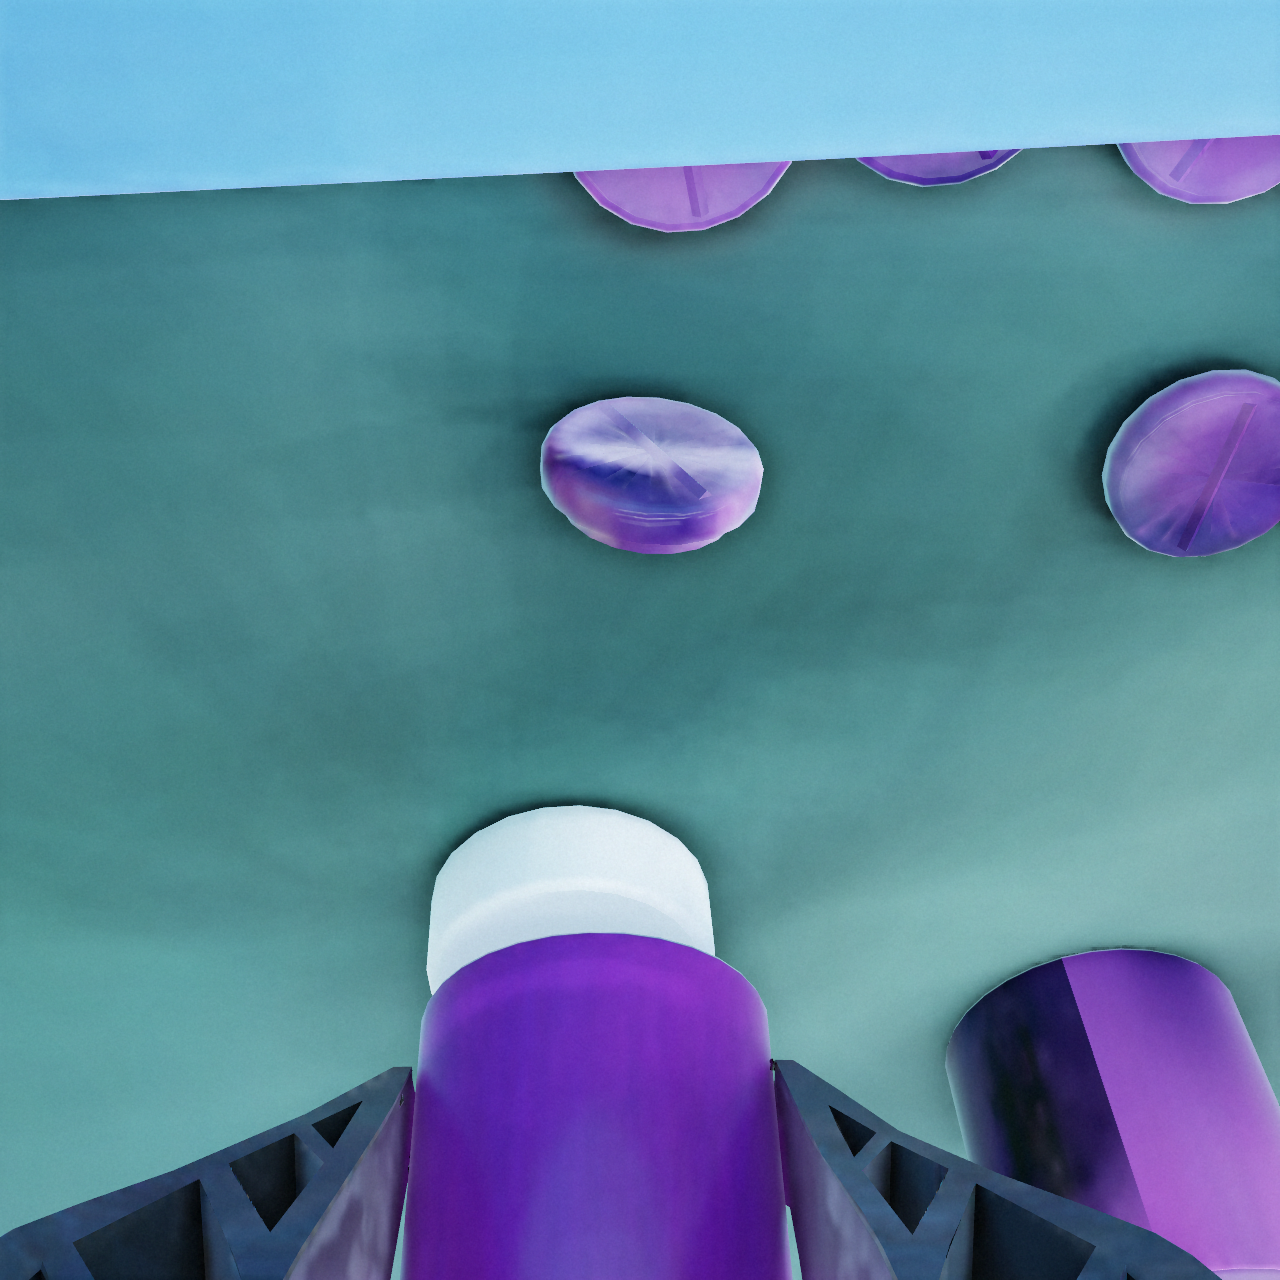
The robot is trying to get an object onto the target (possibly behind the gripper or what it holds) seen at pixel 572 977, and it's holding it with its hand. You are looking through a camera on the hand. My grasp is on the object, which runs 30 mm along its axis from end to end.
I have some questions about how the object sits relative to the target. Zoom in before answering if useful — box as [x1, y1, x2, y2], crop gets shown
[200, 670, 810, 1280]
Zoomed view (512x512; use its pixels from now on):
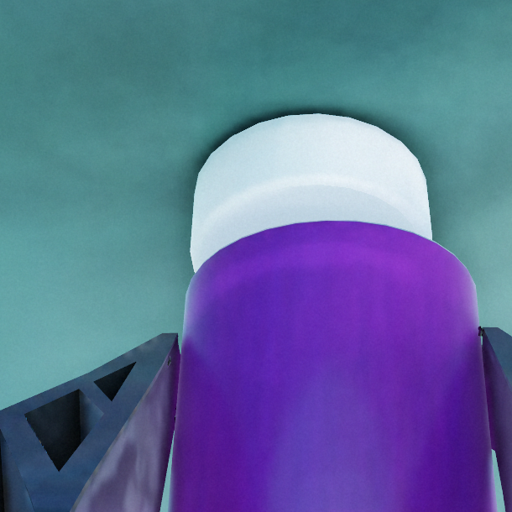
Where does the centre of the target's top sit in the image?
[312, 258]
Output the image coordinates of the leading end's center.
[331, 300]
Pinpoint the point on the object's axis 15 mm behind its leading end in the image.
[332, 455]
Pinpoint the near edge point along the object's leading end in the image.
[330, 218]
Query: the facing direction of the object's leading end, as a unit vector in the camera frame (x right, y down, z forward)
[-0.03, -0.71, 0.71]
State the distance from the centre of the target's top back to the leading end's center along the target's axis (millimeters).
2.7 mm
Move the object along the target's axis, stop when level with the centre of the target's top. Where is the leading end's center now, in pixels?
[331, 277]
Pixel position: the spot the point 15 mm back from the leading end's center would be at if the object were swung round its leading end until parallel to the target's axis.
[336, 446]
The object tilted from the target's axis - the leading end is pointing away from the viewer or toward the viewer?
toward
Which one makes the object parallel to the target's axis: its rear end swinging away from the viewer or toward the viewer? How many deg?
toward, 6 deg
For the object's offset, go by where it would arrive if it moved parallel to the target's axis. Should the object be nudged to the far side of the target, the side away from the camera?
No
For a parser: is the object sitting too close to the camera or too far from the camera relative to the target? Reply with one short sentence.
It is too far from the camera.
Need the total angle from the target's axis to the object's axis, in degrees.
6 deg
